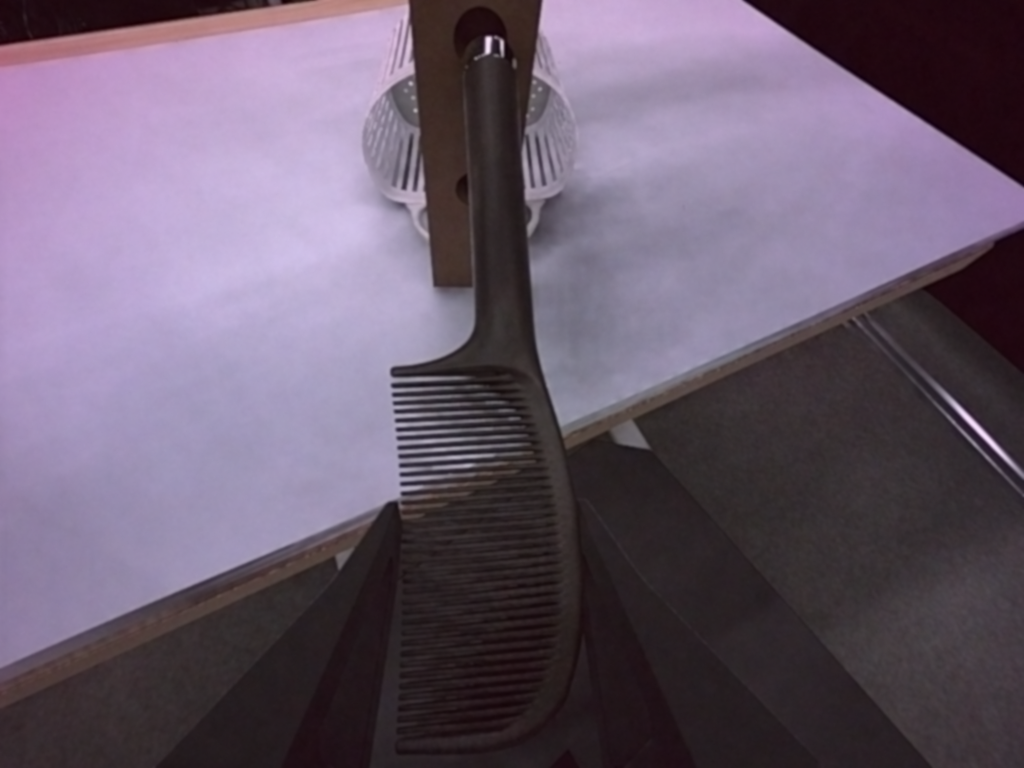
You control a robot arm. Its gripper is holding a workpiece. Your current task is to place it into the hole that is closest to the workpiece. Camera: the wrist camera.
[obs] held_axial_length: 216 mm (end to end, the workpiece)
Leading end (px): [488, 58]
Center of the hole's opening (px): [480, 41]
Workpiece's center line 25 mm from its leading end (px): [492, 119]
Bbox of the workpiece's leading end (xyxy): [462, 32, 514, 82]
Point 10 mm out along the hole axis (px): [481, 55]
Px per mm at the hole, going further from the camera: 3.2
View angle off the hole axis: 24°
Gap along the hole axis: 14 mm
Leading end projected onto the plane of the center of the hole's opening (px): [487, 38]
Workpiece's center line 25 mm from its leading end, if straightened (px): [492, 99]
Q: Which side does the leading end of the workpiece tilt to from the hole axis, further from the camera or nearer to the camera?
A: Nearer
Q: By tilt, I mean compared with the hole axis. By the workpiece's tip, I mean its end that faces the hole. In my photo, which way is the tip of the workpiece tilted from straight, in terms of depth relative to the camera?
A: Toward the camera
